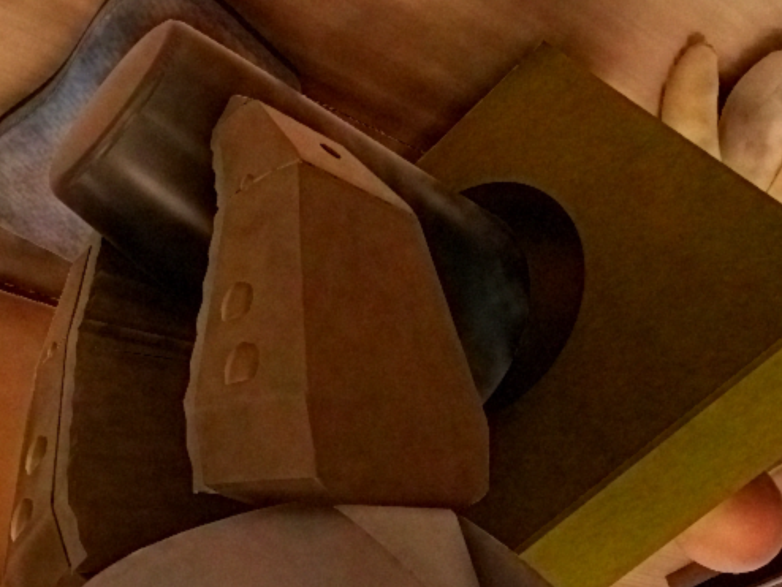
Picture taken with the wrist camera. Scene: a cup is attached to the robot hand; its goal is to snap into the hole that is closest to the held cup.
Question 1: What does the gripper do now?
Tilt the cup's back end 5° toward the camera, pivoting on its leading end. Shift the cup 14 mm up in the image. Then slide it straight in.
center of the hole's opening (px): (464,292)
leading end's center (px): (420,321)
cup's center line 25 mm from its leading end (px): (360,279)
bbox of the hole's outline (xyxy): [367, 182, 584, 422]
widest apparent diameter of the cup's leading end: 266 px
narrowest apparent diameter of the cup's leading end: 174 px
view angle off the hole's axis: 45°
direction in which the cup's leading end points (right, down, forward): [0.71, 0.56, 0.43]
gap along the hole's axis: 8 mm
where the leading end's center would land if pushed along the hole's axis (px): (437,332)
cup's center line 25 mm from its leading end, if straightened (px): (364,282)
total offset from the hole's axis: 14 mm
